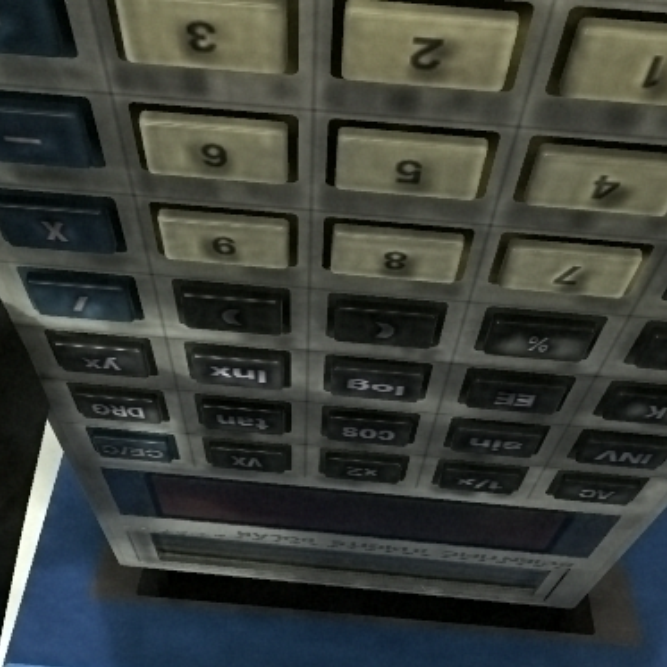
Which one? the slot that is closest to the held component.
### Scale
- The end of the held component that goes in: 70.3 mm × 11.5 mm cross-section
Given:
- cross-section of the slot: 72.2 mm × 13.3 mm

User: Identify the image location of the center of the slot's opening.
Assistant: (366, 579)
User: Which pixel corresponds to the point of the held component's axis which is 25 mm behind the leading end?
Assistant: (356, 496)
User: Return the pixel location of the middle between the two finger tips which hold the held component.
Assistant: (384, 263)
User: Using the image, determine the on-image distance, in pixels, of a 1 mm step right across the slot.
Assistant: 6.2
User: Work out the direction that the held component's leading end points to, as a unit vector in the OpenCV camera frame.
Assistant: [-0.01, 0.42, 0.91]
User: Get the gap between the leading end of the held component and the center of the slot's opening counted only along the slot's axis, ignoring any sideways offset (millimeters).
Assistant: 6
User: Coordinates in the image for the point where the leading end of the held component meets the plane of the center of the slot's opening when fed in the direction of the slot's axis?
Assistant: (344, 575)
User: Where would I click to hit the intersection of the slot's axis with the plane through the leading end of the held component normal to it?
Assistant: (369, 557)
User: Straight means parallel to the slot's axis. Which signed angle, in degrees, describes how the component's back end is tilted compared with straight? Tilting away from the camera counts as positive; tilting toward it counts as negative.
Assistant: -15.3°
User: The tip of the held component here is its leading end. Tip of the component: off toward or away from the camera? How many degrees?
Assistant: Away, 15.3°
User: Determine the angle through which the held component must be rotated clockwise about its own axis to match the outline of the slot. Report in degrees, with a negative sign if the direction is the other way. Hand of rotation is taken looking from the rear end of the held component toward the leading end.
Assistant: -0.9
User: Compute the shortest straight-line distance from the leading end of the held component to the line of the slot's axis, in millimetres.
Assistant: 3
